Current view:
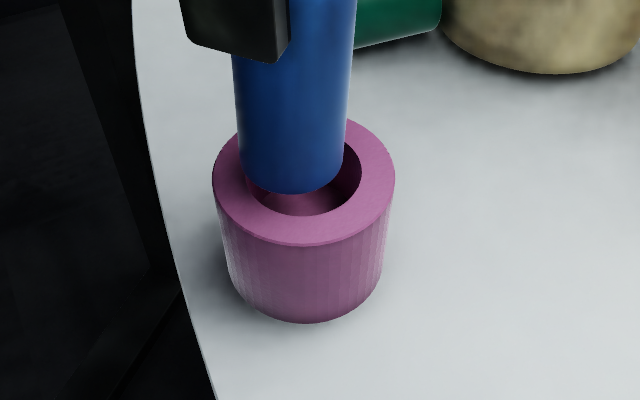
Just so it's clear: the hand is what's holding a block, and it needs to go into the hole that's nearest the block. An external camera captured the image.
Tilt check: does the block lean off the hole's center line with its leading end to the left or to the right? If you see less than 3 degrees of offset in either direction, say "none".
none

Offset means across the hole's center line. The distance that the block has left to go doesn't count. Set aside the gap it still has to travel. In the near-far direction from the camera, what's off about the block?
It's too far from the camera.

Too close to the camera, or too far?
Too far.

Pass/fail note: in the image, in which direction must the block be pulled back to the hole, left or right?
Right

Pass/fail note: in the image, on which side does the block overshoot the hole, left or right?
Left

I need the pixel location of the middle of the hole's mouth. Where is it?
[303, 170]

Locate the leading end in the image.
[291, 157]

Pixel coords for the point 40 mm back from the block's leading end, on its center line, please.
[290, 39]

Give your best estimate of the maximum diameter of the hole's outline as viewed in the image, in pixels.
117 px

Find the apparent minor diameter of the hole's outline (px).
86 px

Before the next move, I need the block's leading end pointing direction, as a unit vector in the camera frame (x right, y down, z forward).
[-0.03, 0.65, 0.76]

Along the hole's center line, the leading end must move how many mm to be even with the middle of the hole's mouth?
3 mm

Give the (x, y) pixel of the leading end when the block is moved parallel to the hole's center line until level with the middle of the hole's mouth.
[291, 165]
